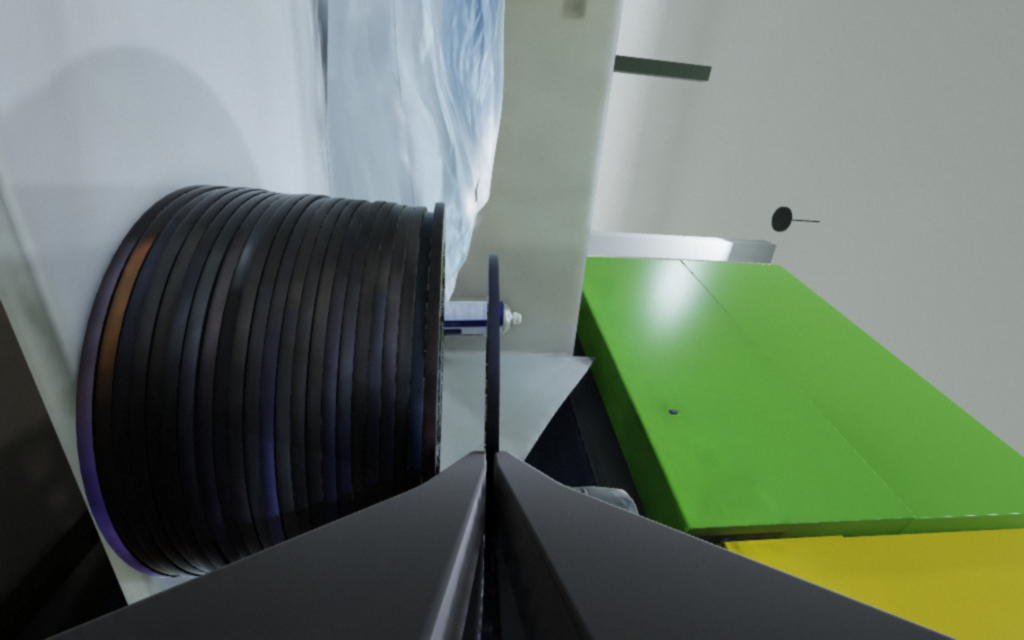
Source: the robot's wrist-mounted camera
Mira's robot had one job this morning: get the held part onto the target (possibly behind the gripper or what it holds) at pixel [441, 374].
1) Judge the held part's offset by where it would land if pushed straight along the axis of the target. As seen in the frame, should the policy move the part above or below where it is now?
Above
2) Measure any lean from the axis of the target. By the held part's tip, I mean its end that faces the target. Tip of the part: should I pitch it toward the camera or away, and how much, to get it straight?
Toward, 4.7°
